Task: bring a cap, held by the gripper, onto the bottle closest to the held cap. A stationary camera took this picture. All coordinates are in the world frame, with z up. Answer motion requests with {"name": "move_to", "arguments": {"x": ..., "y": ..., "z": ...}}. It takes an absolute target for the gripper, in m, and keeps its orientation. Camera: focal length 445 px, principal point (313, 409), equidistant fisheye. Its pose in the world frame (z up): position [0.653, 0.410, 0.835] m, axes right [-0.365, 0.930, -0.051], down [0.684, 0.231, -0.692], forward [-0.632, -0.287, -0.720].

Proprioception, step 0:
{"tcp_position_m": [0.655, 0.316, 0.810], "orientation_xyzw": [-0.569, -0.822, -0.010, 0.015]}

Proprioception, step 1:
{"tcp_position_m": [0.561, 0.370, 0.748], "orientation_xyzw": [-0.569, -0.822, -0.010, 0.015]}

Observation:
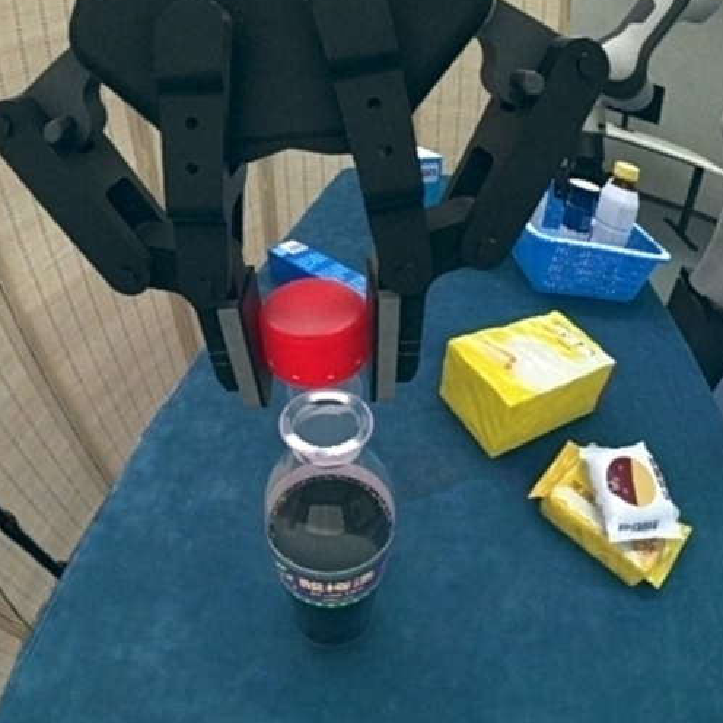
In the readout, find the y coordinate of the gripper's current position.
0.370
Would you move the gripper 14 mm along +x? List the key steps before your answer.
Now at [0.561, 0.370, 0.748]
Move by [0.014, 0.000, 0.000]
x: 0.561 + 0.014 = 0.575
y: 0.370 + 0.000 = 0.370
z: 0.748 + 0.000 = 0.748
=> {"name": "move_to", "arguments": {"x": 0.575, "y": 0.370, "z": 0.748}}
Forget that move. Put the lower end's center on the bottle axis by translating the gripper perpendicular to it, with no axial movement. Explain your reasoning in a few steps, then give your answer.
Now at [0.561, 0.370, 0.748]
Move by [-0.002, 0.001, 0.000]
x: 0.561 - 0.002 = 0.559
y: 0.370 + 0.001 = 0.371
z: 0.748 + 0.000 = 0.748
=> {"name": "move_to", "arguments": {"x": 0.559, "y": 0.371, "z": 0.748}}
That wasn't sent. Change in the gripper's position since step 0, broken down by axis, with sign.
[-0.094, 0.054, -0.062]
